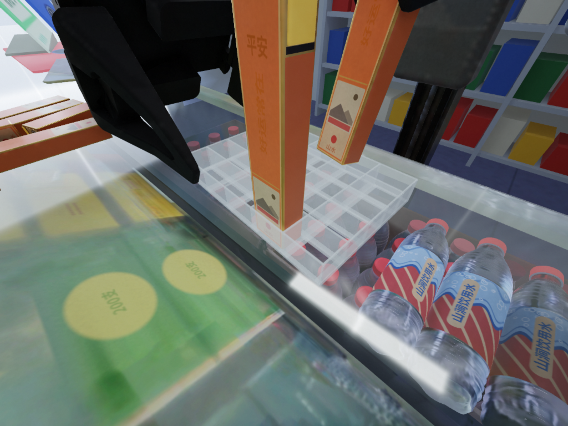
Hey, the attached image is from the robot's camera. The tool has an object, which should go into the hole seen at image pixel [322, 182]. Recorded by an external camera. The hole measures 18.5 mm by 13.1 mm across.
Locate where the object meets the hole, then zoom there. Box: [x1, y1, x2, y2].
[200, 10, 470, 280]
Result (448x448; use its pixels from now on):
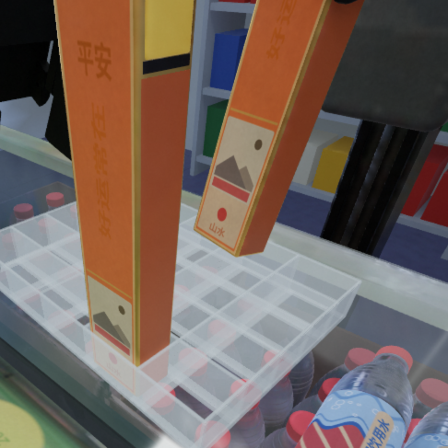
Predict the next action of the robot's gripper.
Swing the object's back end 9° left and 9° towards the camera, pivoting on its lower end. Roll it 9° counterclockwise, as seen from its back end. Shift the object 4.5 mm left and 7.9 mm towards the camera. Then guide it straight in.
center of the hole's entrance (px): (203, 286)
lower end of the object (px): (227, 241)
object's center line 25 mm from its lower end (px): (259, 144)
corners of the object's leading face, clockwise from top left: (191, 230), (219, 227), (263, 253), (235, 258)
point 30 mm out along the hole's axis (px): (217, 180)
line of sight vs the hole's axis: 54°
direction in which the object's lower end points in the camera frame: [-0.18, 0.79, 0.59]
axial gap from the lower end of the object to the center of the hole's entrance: 10.1 mm
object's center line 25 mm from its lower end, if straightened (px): (243, 146)
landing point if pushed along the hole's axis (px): (221, 272)
